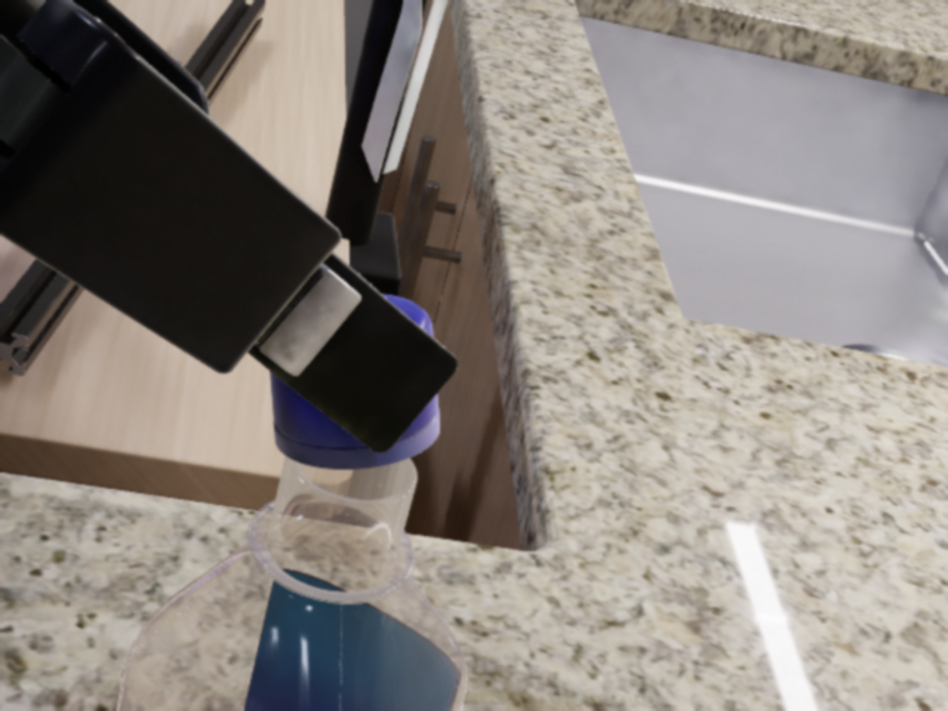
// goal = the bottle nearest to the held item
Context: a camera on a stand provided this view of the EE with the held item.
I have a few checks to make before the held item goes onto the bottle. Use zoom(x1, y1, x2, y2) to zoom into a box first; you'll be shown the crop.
zoom(250, 340, 530, 620)
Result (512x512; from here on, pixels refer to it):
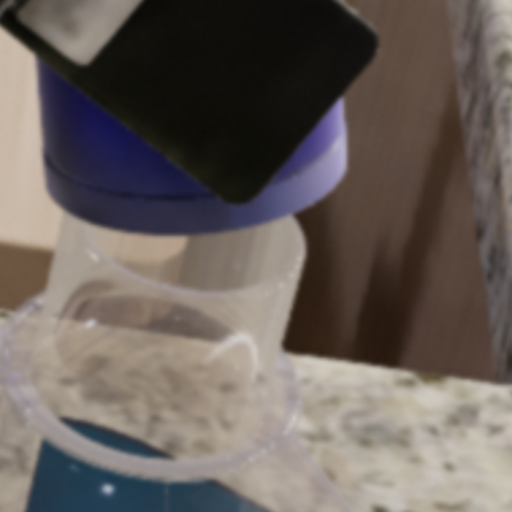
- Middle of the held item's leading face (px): (196, 171)
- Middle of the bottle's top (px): (185, 227)
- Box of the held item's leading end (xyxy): [45, 110, 347, 237]
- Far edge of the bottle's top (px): (201, 162)
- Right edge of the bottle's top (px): (306, 256)
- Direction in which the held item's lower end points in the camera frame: [0.04, 0.93, 0.37]
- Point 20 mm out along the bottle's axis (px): (225, 64)
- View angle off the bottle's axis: 56°
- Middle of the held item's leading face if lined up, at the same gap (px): (199, 172)
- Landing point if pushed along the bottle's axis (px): (183, 226)
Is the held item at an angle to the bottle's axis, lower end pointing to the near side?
Yes
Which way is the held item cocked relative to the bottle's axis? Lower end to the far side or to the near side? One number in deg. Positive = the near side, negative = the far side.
+7
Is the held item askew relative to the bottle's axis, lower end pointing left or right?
Right
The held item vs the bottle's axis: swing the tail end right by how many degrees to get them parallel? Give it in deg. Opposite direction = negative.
+16
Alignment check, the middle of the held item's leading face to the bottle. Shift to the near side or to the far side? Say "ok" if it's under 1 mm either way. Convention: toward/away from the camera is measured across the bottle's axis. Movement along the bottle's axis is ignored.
ok
